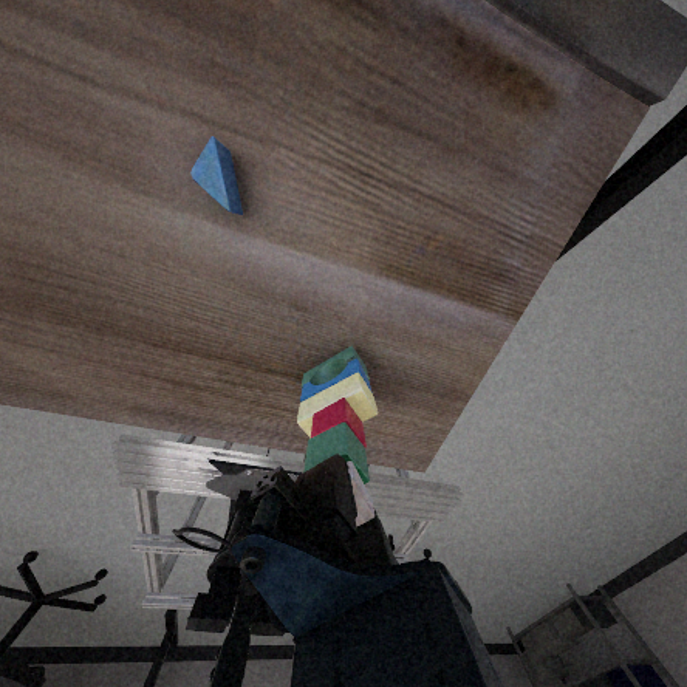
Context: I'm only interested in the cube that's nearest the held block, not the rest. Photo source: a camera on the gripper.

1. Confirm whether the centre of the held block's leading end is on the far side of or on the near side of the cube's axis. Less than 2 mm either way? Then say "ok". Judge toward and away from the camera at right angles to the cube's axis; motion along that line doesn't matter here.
ok
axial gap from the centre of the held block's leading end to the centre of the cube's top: 8 mm
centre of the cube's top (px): [337, 478]
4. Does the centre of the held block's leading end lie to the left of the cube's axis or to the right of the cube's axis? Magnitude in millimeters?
0 mm
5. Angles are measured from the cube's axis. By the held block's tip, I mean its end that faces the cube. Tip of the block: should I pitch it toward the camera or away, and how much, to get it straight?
Toward, 14°
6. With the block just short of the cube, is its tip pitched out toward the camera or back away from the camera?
Back away from the camera
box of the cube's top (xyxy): [301, 452, 371, 500]
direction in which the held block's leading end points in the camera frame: [-0.10, -0.28, 0.95]
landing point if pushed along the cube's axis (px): [337, 478]
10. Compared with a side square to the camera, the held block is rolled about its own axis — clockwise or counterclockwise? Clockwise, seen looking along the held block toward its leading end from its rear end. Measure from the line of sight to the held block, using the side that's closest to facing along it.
counterclockwise
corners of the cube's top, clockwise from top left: [301, 473], [347, 452], [371, 482], [329, 500]
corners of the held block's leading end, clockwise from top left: [300, 482], [351, 459], [372, 498], [324, 520]
